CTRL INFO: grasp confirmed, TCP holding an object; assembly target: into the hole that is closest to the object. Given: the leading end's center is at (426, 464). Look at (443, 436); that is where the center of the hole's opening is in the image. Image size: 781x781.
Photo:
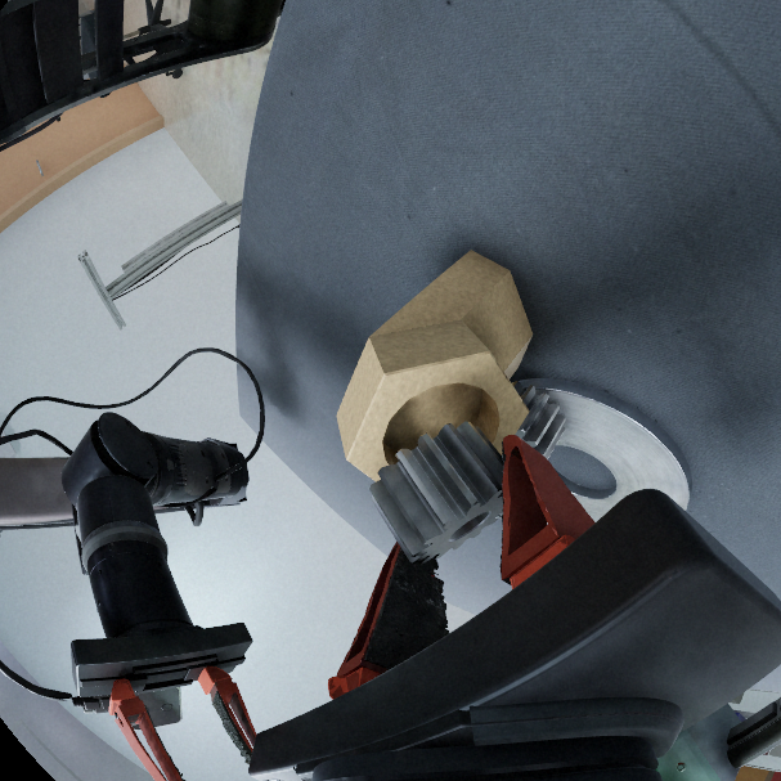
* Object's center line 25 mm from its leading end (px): (469, 526)
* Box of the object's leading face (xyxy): [369, 420, 478, 502]
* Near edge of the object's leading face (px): (414, 438)
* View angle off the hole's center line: 44°
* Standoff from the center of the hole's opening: 9.4 mm
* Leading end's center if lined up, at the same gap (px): (453, 453)
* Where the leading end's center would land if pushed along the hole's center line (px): (417, 446)
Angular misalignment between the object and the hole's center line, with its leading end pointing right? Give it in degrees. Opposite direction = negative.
-8
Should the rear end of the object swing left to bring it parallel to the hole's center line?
Yes
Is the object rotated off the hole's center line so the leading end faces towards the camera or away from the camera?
Towards
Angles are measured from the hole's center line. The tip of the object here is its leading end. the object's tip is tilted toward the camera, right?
yes
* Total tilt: 23°
